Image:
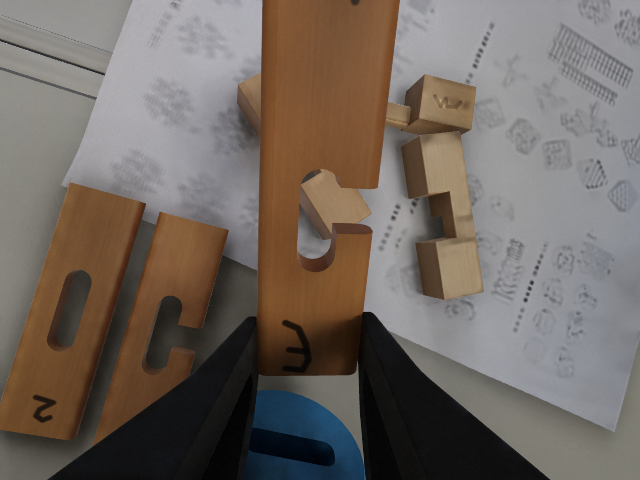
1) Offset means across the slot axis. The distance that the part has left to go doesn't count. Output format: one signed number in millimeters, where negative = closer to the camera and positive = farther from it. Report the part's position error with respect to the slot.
-1
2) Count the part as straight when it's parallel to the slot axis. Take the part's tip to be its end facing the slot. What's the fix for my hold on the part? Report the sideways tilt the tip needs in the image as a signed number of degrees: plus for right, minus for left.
-15°
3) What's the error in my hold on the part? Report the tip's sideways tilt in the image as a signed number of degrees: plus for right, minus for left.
15°
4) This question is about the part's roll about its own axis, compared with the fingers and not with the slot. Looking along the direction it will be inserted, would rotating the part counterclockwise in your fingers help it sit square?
No
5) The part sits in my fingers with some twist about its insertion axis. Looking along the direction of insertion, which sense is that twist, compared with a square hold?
Counterclockwise
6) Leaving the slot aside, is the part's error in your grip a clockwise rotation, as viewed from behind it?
No
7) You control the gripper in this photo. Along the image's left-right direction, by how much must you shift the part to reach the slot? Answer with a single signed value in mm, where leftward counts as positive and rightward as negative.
-5 mm
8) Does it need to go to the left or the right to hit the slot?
right
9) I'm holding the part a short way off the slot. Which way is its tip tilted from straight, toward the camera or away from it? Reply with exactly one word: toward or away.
away
